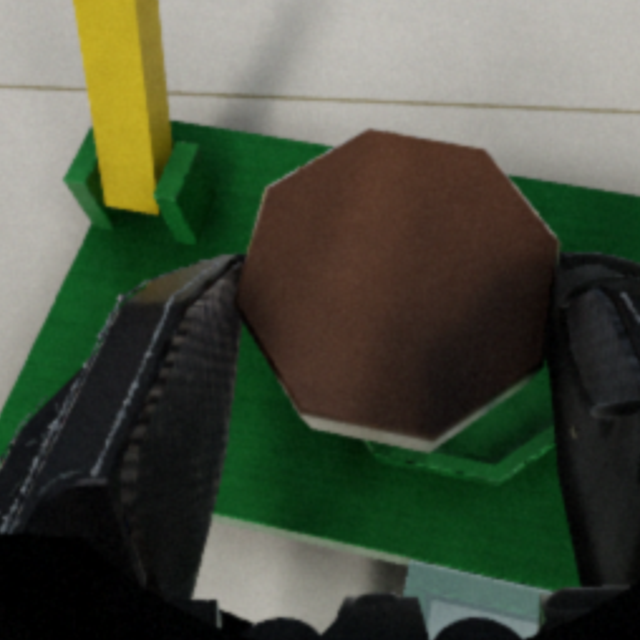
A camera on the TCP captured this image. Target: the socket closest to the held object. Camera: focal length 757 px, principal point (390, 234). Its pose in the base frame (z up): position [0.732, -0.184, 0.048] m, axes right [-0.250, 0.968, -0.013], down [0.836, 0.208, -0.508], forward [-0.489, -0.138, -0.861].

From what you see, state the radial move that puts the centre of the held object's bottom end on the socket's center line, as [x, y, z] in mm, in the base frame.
[-9.0, 10.3, 0.0]
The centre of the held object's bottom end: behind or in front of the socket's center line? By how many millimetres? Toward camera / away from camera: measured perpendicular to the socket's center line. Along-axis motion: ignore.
in front, 7.4 mm
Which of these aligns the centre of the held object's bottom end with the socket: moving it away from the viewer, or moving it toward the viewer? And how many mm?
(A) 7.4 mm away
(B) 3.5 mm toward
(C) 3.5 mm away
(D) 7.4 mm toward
A
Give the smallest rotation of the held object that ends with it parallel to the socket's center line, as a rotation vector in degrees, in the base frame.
[3, -10, 0]
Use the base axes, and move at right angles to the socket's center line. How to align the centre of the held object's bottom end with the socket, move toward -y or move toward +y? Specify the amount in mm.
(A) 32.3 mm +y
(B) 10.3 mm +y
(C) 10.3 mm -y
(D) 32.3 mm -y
B
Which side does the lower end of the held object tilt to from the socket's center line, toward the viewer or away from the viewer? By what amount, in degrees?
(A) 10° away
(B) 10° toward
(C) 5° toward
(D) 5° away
A
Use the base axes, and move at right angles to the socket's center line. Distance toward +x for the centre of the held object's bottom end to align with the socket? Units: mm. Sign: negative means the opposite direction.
-9.0
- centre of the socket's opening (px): (461, 331)
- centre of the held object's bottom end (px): (398, 304)
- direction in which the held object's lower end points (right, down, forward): [0.01, 0.35, 0.94]
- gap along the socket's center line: 25.4 mm
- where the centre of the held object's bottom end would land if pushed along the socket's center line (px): (398, 361)
